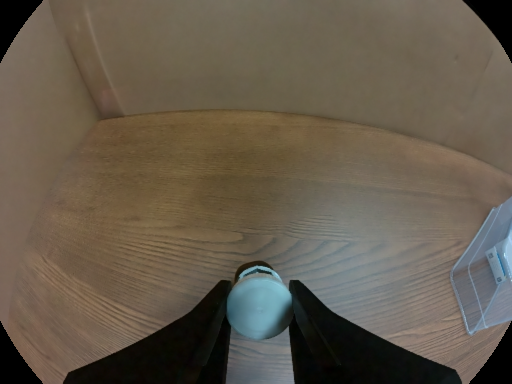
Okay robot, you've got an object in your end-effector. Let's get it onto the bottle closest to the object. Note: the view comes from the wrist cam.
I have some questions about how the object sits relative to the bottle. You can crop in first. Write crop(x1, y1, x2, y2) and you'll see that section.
crop(190, 240, 320, 370)
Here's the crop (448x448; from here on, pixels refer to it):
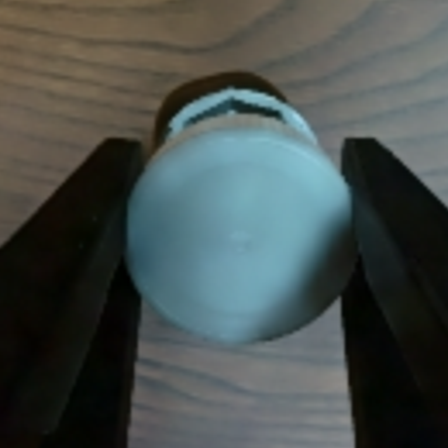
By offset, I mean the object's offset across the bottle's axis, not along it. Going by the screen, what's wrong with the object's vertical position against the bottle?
It's low
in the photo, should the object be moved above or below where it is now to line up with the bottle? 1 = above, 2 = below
1
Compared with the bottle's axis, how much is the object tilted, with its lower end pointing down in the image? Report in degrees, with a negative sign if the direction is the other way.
-14.5
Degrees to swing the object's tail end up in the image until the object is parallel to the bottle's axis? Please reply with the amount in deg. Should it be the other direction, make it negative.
14.5
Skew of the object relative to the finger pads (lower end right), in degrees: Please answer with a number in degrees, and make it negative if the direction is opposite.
0.5
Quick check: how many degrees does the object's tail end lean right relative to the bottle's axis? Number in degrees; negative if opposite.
0.2
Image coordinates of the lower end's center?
(240, 214)
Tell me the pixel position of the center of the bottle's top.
(237, 163)
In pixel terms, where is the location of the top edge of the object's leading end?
(239, 113)
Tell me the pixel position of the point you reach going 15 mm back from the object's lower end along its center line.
(240, 240)
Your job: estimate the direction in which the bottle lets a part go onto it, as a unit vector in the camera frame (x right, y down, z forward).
[0.02, 0.55, 0.83]
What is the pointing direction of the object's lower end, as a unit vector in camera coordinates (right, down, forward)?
[0.01, 0.33, 0.94]
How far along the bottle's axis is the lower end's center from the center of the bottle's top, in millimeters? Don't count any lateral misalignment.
Hard to tell from nearly end-on: about 1 to 13 mm. A look from the side would help.
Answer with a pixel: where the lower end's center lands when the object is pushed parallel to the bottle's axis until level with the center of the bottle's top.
(240, 215)
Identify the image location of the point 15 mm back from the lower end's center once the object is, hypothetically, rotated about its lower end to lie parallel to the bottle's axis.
(240, 211)
